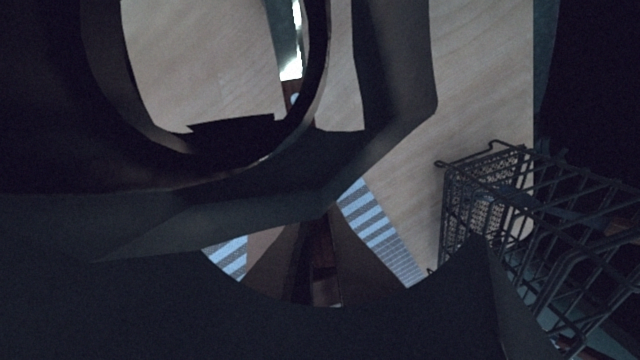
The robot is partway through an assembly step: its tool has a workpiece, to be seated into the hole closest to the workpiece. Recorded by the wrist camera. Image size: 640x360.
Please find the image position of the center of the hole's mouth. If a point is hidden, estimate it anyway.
(323, 264)
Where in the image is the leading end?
(326, 262)
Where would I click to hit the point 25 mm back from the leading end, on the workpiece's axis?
(320, 225)
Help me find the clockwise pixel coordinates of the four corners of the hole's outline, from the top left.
(304, 258), (335, 249), (343, 271), (309, 282)
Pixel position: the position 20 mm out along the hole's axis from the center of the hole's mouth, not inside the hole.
(318, 243)
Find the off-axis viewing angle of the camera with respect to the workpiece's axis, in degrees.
51
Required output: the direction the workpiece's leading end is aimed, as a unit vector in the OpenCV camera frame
[0.15, 0.93, 0.32]
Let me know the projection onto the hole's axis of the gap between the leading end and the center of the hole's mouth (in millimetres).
4.9
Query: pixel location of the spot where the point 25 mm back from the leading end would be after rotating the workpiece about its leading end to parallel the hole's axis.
(320, 232)
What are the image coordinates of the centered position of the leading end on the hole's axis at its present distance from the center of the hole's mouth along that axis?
(322, 259)
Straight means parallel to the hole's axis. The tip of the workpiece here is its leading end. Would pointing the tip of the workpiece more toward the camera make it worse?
Yes
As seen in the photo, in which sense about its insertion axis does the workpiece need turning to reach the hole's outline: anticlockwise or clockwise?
anticlockwise
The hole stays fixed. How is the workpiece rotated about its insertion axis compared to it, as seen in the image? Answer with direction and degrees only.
clockwise 12 degrees
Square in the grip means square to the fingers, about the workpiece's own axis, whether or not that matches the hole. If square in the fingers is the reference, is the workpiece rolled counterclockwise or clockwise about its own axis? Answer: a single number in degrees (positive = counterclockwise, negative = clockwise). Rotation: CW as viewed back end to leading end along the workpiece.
0
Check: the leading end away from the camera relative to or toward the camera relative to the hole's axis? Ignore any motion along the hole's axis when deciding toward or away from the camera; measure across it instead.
Toward
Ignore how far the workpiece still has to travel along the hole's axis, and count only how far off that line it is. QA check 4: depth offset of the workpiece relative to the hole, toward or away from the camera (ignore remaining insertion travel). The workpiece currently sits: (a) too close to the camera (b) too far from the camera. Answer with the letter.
a
